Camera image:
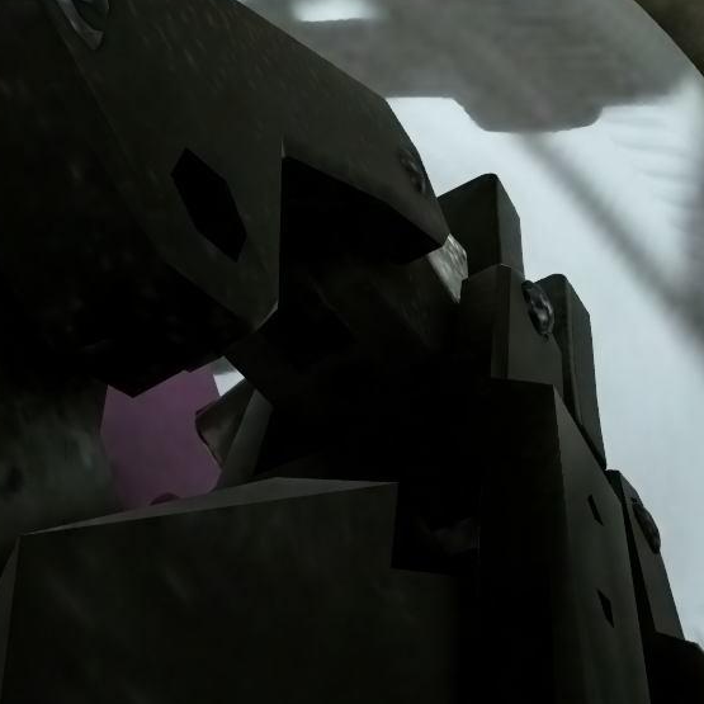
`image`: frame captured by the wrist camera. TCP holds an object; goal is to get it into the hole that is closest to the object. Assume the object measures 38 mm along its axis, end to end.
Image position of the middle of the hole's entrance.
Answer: (187, 549)
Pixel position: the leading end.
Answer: (222, 460)
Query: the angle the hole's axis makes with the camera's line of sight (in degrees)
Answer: 63
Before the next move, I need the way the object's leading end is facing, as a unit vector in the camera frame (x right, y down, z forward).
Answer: [-0.81, 0.58, 0.00]
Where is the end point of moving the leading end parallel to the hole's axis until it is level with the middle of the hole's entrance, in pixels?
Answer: (159, 497)
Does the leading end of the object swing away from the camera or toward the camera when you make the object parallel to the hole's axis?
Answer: away
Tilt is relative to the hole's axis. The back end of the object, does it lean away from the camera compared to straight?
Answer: Yes
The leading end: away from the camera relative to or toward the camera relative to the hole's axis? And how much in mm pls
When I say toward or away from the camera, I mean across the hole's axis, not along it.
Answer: 0 mm
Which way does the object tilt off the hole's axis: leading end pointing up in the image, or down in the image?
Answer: down
